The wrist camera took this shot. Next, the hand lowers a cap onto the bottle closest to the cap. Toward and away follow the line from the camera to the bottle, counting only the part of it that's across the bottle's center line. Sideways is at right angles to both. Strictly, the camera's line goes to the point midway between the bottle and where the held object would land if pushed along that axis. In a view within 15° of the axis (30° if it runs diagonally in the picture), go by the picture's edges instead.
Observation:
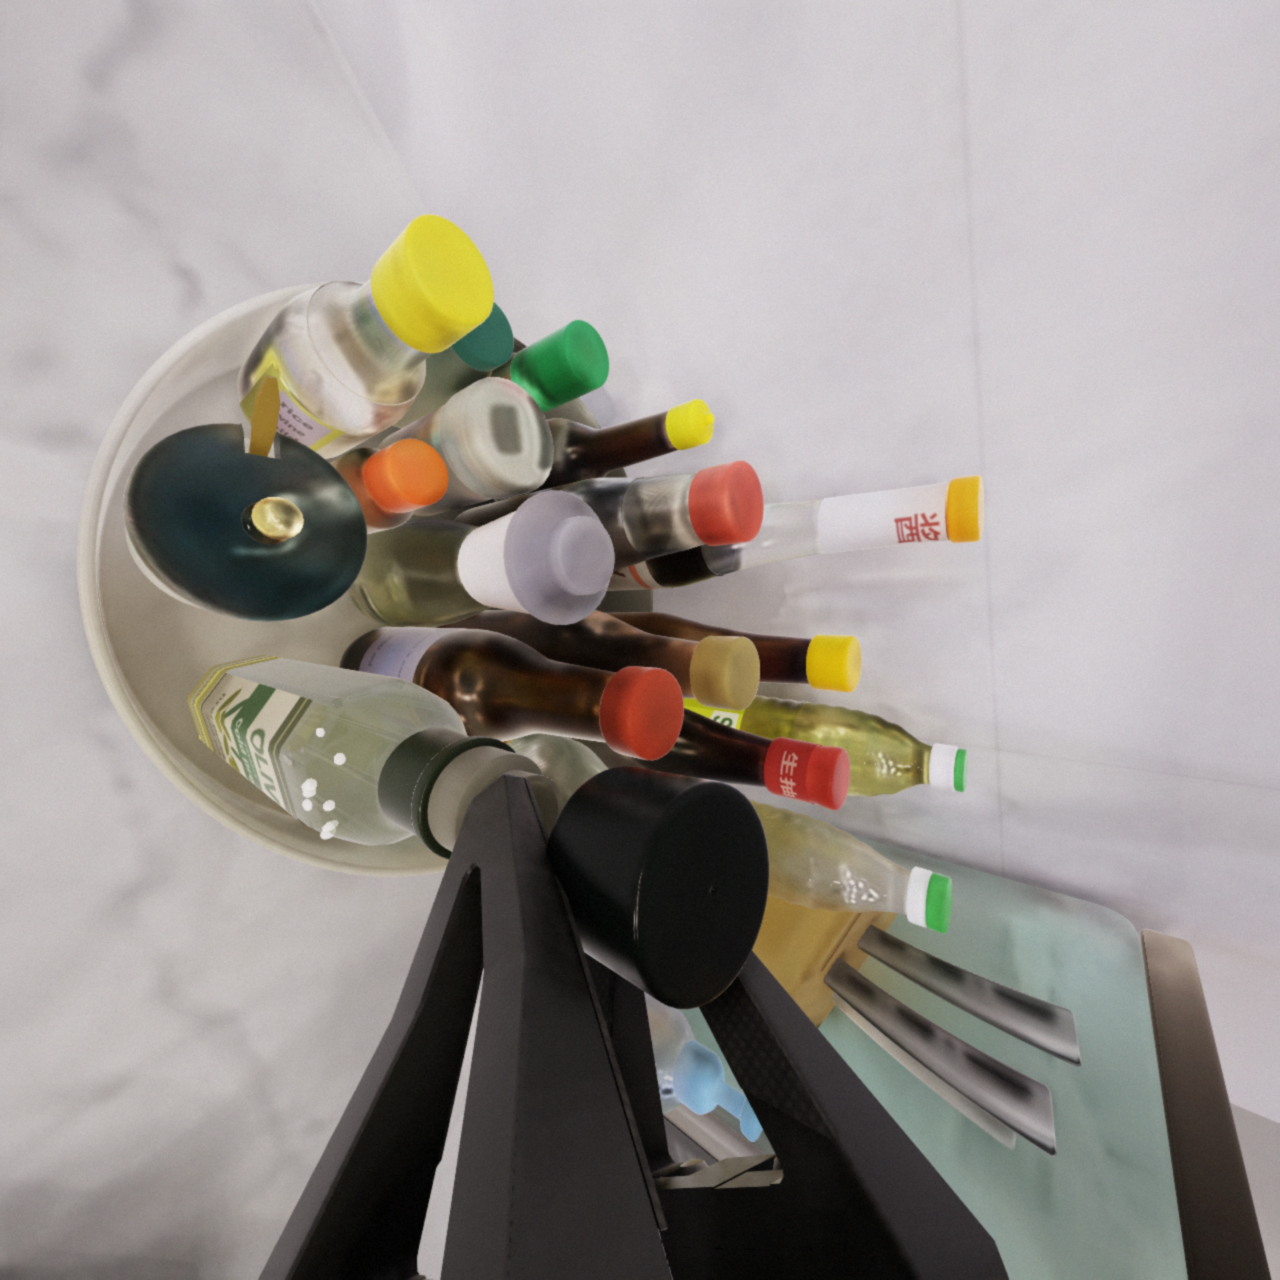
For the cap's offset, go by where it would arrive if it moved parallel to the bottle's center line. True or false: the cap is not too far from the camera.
True

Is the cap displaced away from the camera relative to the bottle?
No

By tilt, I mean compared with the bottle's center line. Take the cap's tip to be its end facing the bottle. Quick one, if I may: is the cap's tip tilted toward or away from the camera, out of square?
Away

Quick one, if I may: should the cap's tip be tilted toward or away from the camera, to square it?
Toward

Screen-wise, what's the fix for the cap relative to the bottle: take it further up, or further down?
Take it further down on the screen.
